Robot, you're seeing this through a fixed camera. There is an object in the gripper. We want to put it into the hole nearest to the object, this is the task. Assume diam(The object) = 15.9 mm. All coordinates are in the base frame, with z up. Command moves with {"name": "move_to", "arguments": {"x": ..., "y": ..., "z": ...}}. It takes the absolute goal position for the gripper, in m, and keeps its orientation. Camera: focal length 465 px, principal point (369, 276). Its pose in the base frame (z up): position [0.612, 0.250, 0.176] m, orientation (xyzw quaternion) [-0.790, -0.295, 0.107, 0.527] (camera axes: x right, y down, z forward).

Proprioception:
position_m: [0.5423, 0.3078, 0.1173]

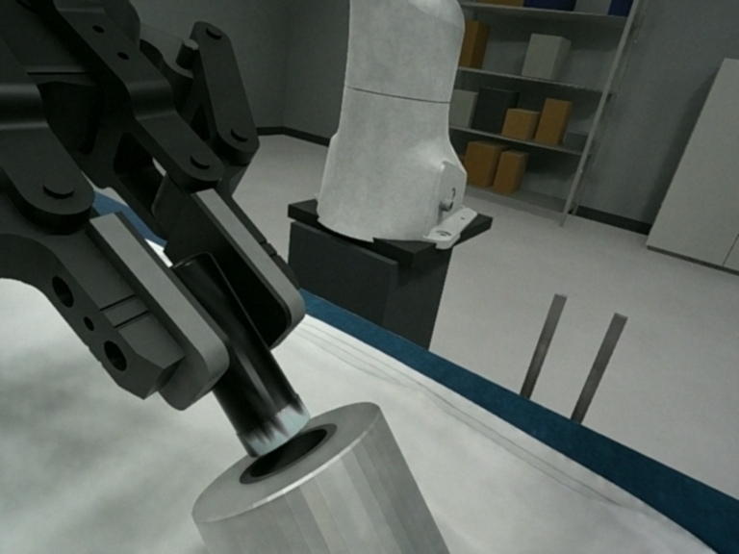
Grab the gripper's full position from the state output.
[0.5423, 0.3078, 0.1173]
